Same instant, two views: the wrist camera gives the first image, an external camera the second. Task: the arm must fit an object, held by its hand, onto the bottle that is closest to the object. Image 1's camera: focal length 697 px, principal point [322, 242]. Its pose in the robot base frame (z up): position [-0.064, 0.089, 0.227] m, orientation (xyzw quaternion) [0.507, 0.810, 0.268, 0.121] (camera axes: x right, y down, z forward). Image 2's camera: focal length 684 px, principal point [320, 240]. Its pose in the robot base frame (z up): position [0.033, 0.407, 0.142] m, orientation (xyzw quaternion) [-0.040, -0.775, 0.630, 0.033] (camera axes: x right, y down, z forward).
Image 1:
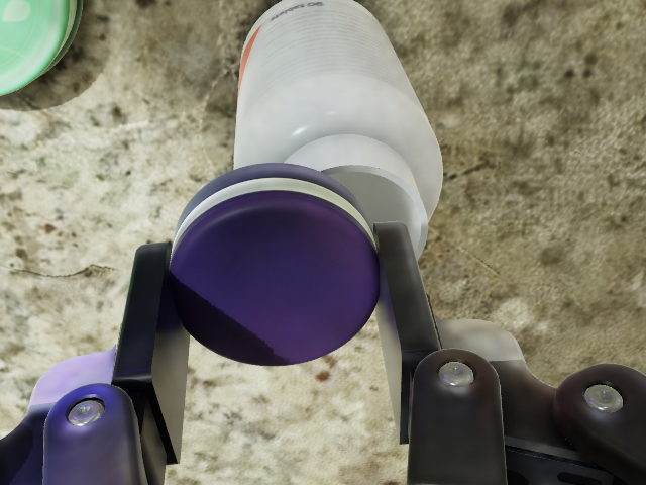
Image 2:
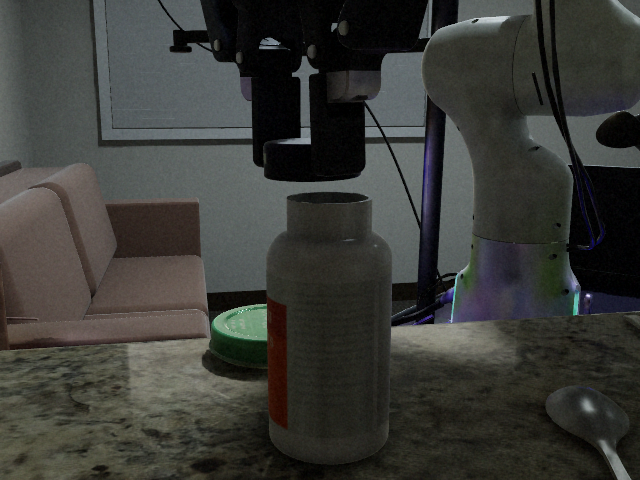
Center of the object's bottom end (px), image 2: [312, 175]
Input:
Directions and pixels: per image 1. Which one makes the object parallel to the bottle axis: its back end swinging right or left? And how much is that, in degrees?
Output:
0°
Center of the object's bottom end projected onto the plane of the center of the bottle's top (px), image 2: [312, 192]
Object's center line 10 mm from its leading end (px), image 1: [275, 279]
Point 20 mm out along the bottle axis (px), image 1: [360, 293]
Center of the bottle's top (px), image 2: [329, 197]
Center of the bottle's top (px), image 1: [349, 235]
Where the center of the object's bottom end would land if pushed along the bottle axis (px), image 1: [274, 229]
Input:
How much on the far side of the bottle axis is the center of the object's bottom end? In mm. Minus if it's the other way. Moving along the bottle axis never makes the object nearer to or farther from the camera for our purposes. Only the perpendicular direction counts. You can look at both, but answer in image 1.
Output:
-3.6
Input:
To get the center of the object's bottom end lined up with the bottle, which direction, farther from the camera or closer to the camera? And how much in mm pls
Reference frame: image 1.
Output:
3.6 mm farther
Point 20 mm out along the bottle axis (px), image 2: [329, 146]
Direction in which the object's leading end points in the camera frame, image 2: [0.02, 0.98, 0.21]
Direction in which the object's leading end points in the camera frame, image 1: [-0.07, -0.58, 0.81]
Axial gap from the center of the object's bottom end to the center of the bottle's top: 7.0 mm
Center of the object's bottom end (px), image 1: [274, 248]
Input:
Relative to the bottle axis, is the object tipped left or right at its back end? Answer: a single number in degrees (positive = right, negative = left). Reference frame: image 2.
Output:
-1
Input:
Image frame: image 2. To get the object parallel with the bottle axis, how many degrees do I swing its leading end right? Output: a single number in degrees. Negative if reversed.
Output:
-1
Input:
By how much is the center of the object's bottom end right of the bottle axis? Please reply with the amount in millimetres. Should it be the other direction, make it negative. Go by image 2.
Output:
-6.8
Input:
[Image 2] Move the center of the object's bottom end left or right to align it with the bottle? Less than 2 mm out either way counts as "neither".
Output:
Right
